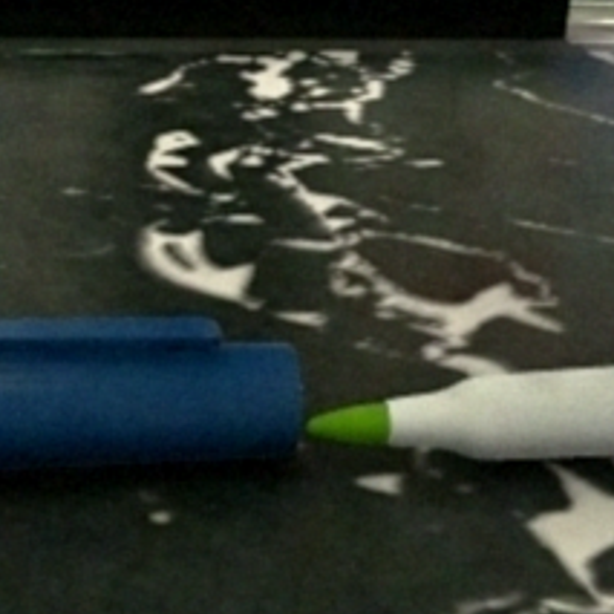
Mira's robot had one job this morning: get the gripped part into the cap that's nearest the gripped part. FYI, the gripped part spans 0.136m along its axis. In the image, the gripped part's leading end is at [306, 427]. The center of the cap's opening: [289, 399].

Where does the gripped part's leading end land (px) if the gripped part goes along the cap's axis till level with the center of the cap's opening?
[293, 428]

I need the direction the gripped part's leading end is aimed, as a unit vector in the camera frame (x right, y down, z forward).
[-0.99, 0.05, -0.10]

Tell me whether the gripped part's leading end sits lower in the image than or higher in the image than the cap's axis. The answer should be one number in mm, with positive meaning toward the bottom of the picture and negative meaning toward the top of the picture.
2.8

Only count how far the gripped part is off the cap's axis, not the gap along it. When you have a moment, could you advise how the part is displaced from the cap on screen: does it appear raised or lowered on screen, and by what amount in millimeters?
Lowered, 2.8 mm

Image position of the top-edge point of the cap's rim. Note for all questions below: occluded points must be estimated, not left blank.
[287, 350]

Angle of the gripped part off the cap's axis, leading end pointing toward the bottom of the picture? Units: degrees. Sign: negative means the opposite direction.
2

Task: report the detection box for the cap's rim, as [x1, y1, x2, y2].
[278, 350, 300, 448]

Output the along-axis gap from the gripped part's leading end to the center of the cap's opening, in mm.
1.3
